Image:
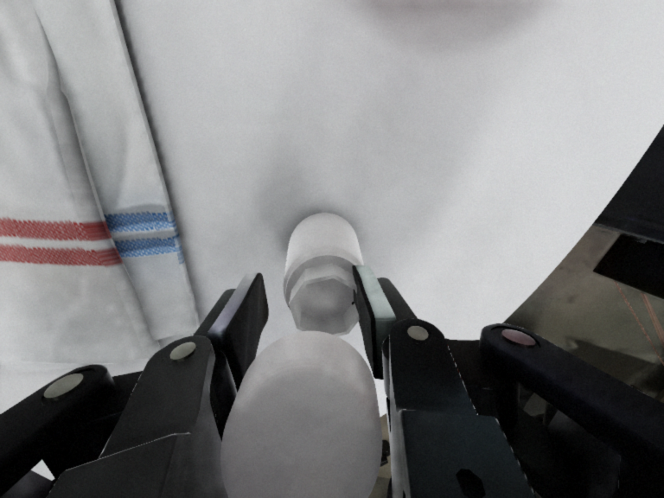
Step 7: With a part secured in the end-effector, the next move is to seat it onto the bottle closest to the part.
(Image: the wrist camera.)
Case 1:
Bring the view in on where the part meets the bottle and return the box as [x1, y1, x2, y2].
[220, 188, 530, 498]
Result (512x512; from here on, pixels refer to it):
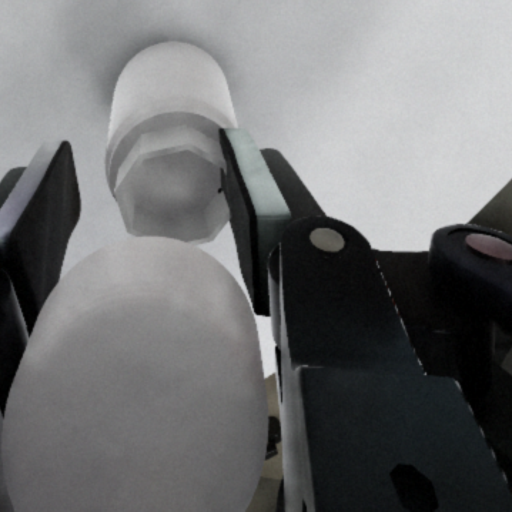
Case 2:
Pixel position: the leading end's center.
[145, 359]
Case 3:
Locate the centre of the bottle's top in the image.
[177, 200]
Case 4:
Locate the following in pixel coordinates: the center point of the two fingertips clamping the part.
[148, 160]
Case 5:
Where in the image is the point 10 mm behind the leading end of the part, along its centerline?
[140, 410]
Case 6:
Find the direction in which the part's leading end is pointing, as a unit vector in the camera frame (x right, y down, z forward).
[-0.05, 0.08, 1.00]
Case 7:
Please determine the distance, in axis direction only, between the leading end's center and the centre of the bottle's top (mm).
34.3 mm
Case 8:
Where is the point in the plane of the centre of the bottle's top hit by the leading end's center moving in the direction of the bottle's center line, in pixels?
[150, 212]
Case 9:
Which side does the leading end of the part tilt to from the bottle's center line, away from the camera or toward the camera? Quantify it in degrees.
away, 24°
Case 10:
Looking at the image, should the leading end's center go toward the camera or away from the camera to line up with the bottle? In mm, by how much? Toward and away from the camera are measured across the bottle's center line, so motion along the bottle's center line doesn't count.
toward, 2.9 mm
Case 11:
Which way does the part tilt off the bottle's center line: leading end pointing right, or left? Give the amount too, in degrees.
right, 1°
